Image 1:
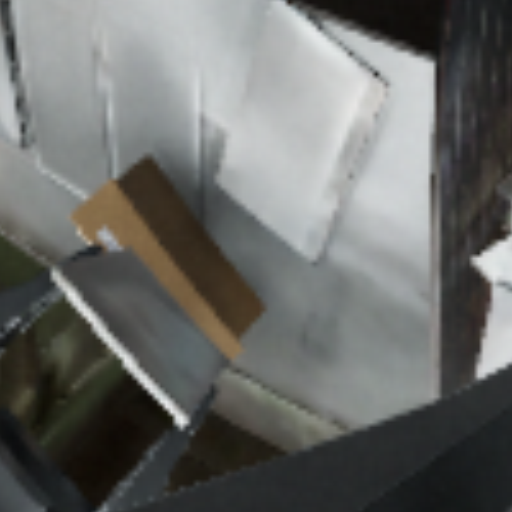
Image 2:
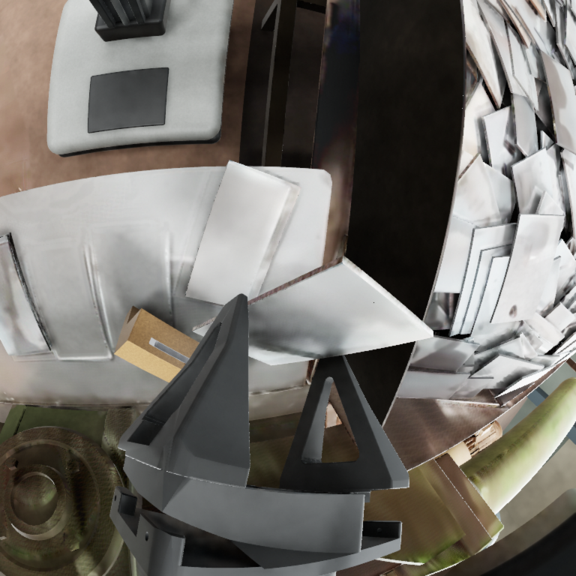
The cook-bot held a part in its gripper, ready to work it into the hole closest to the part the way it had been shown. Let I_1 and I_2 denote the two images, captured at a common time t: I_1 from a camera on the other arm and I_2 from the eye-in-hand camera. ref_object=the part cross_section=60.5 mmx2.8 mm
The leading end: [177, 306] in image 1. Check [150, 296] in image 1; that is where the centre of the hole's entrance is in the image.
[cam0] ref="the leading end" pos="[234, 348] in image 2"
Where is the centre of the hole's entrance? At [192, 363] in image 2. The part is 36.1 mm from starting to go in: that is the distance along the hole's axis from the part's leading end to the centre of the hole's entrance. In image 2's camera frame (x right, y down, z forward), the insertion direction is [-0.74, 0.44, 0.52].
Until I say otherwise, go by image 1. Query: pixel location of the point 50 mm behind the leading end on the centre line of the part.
[154, 321]
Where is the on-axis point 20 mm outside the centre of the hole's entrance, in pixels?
[153, 297]
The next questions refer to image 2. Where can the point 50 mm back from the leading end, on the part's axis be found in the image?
[283, 336]
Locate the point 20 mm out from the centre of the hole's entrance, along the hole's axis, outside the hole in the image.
[208, 356]
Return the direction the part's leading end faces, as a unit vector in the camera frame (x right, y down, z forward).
[-0.63, 0.29, 0.72]
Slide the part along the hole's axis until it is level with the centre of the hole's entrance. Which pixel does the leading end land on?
[204, 362]
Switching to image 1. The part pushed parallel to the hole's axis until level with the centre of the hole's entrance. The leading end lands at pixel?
[171, 304]
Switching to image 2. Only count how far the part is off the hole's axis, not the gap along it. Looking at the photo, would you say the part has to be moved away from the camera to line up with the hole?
No
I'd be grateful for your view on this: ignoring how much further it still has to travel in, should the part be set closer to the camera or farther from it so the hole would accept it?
closer
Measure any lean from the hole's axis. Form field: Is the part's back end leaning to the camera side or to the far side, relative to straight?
The back end leans 15° to the camera side.
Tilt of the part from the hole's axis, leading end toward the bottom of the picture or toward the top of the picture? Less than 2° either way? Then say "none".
up
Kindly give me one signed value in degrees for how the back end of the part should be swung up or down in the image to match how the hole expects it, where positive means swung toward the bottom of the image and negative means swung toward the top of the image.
-6°
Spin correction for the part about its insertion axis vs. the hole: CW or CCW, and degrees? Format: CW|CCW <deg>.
CW 3
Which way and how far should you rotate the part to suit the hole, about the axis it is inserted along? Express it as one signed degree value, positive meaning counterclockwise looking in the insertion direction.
-3°
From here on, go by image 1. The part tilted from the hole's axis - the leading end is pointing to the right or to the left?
right
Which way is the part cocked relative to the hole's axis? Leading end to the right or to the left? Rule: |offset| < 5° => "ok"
right
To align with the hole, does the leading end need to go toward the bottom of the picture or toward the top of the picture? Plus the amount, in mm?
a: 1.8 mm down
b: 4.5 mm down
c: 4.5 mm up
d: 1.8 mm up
d
